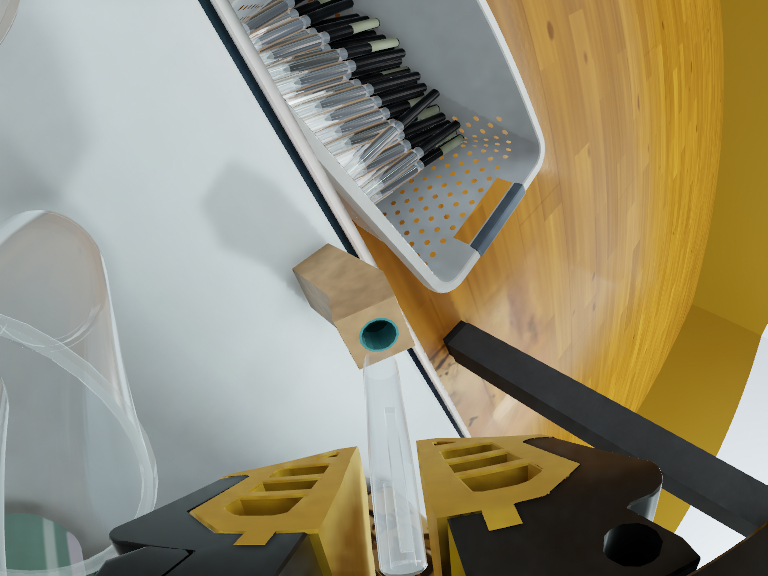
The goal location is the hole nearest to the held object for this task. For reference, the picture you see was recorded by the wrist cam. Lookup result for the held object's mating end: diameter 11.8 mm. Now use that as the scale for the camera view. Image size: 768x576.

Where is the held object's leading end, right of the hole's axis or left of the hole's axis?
left
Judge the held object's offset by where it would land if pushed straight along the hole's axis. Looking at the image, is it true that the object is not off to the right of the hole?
Yes
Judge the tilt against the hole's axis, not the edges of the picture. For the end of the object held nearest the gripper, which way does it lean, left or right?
left
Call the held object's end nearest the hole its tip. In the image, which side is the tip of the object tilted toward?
Right
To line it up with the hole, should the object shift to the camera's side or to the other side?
the camera's side
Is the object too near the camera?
No
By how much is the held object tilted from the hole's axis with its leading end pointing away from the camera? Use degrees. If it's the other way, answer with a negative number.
-0.4
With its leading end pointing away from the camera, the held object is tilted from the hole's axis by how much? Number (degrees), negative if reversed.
-0.4
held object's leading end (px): [379, 361]
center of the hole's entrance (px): [379, 335]
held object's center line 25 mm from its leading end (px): [385, 415]
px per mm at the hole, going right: 2.8
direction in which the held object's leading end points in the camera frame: [-0.08, -0.48, 0.87]
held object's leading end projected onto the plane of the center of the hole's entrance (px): [374, 345]
